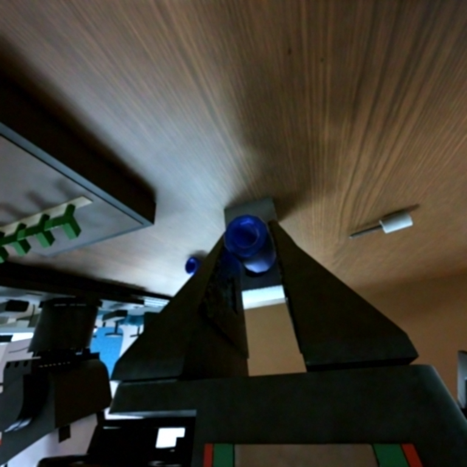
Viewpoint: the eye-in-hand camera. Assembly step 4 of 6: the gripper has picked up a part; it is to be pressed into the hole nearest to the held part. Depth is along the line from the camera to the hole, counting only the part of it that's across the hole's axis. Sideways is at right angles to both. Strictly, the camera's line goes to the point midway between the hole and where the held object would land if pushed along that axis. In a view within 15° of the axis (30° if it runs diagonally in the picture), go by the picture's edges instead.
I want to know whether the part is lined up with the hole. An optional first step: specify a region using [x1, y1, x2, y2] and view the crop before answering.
[190, 190, 300, 300]
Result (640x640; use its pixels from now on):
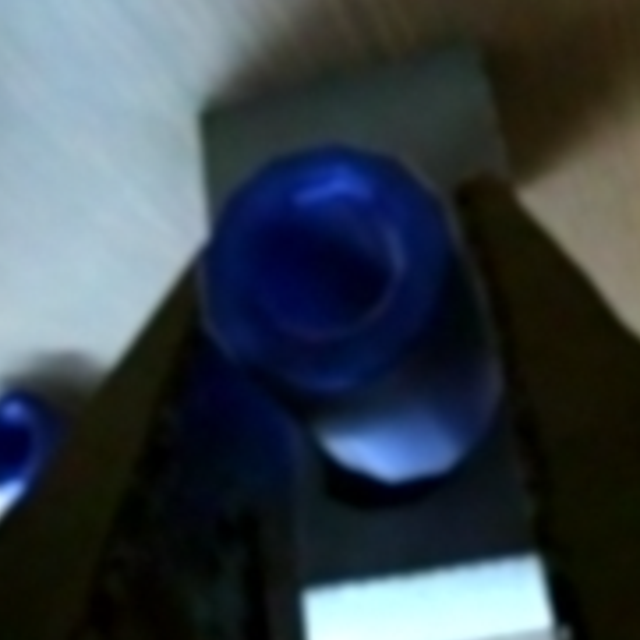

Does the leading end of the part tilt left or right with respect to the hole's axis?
right

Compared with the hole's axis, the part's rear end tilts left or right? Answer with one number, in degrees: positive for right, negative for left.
-3

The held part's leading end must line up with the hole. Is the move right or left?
left

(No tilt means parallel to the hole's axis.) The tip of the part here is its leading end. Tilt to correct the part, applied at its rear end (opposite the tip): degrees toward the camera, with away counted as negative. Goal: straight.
-5°

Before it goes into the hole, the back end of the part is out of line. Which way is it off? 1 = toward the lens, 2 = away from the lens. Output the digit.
1

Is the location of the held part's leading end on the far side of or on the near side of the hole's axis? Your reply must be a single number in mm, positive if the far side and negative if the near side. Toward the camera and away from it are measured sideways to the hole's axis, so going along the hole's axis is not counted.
0.5

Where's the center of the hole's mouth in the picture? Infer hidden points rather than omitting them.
(375, 412)

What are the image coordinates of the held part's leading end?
(402, 383)

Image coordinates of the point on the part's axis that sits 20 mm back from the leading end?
(370, 333)

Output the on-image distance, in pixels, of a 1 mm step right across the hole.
8.5

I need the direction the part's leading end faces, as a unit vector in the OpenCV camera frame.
[0.28, 0.35, 0.90]

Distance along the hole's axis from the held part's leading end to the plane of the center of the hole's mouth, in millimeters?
3.5 mm
